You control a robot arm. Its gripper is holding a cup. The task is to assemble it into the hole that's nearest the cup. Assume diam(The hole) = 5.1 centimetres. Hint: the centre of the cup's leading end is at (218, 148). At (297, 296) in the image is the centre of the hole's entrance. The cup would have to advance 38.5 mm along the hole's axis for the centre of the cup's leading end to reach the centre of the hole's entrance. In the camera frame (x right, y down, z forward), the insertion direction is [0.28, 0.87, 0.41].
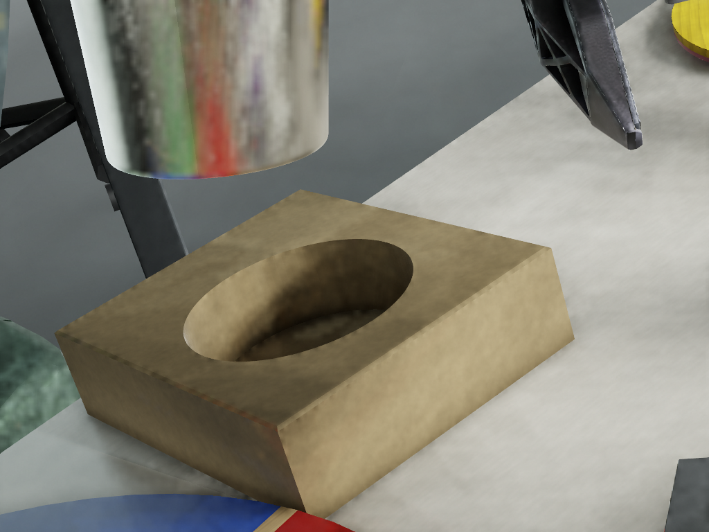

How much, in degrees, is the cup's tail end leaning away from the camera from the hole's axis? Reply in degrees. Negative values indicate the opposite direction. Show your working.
If it were straight, the cup would be seen about 71° from end-on
It's seen about 75° from end-on
Its tail end leans 75 - 71 = 4° farther from the camera, so its bottom points closer to the camera
Answer: 4

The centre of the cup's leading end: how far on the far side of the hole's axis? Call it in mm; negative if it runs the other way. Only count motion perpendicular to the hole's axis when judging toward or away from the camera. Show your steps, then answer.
Bottom at (218, 148), hole at (297, 296)
Gap along the axis ≈ 38.5 mm
Pushed straight in, it lands at (275, 313)
Its miss has a component of 8.5 px closer to the camera
Scale that way ≈ 1.99 px/mm
Offset = 8.5 / 1.99 = 4.3 mm
Answer: -4.3

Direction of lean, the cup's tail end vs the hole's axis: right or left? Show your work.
Bottom at (218, 148)
20 mm back along its center line: (207, 50)
If it were straight, that would be at (186, 56)
The difference has a component of 21.7 px right
At about 5.12 px/mm, that's 21.7 / 5.12 = 4.2 mm
Its tail end leans asin(4.2 / 20) = 12° that way, so its bottom points left
Answer: right

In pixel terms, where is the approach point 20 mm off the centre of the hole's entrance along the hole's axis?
(269, 213)

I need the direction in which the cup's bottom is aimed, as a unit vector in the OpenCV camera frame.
[0.08, 0.94, 0.33]
